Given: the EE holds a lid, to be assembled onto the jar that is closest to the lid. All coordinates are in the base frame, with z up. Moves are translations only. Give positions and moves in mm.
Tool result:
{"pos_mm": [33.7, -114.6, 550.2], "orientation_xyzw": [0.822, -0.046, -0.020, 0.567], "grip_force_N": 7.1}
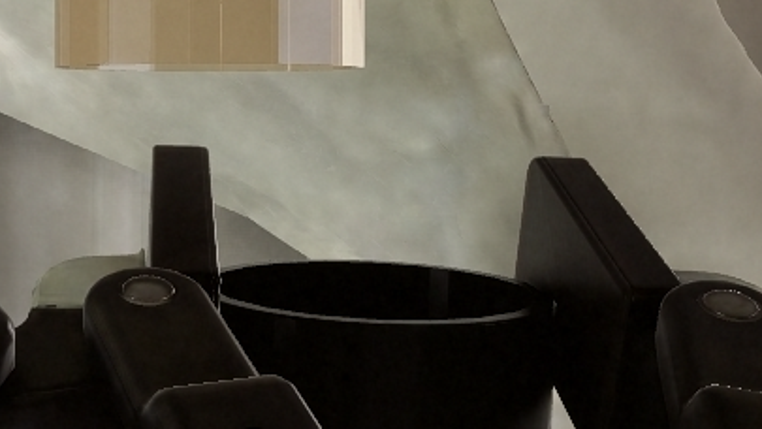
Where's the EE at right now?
[33.7, -114.6, 550.2]
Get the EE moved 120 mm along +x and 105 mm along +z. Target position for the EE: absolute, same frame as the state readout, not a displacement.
[153.7, -114.6, 655.2]
